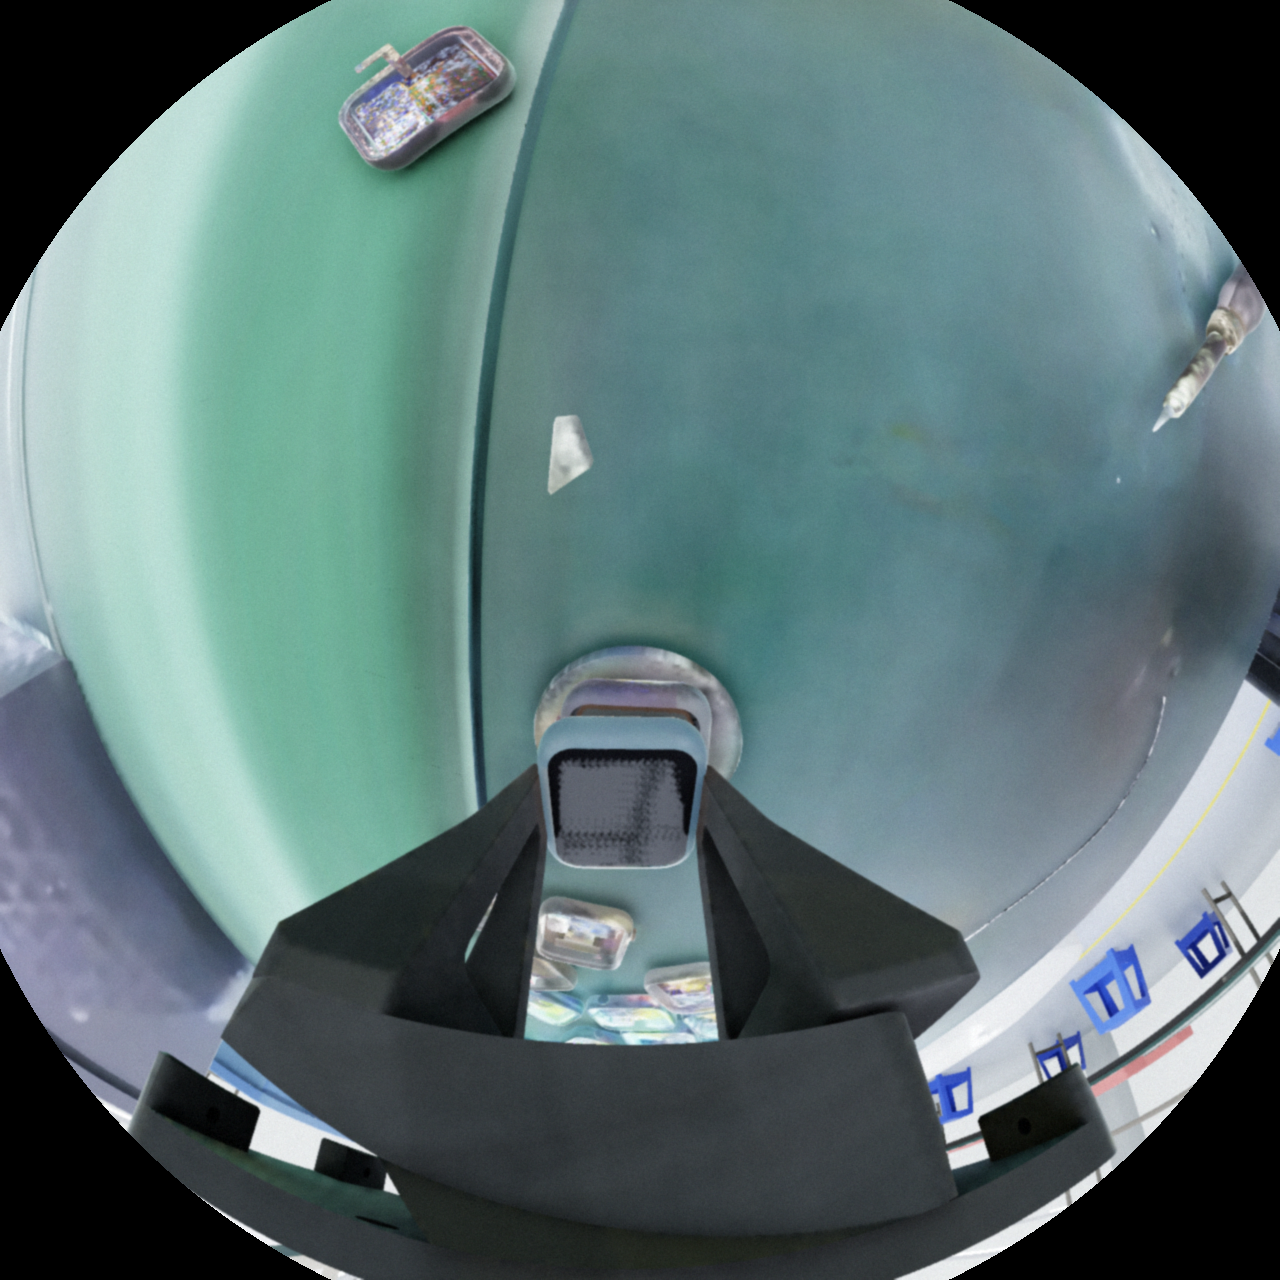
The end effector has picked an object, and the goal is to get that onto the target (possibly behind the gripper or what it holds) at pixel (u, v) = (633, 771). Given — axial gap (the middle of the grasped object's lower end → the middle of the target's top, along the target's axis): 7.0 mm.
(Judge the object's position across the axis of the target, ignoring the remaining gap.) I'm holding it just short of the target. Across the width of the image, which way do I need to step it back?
To the right.
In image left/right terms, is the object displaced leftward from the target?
Yes
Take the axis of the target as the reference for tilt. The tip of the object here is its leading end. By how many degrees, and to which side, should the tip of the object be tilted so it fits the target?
8° to the right
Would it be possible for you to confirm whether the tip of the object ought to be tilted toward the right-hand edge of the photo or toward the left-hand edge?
It ought to be tilted toward the right-hand edge.
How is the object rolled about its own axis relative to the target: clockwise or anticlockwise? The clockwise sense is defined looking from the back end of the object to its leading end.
clockwise
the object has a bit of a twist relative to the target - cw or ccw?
cw
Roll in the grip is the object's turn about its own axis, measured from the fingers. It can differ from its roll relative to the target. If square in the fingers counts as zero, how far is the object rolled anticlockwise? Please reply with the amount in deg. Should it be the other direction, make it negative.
-1
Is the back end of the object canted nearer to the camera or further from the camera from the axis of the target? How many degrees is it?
nearer, 1°
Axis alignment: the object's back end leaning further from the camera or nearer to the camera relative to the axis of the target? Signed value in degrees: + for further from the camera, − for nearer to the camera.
-1
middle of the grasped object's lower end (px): (621, 788)
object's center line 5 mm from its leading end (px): (621, 803)
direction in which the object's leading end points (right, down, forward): [-0.04, -0.42, 0.91]
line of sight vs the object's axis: 42°
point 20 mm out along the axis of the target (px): (624, 828)
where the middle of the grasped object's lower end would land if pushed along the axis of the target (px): (624, 770)
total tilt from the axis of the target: 8°
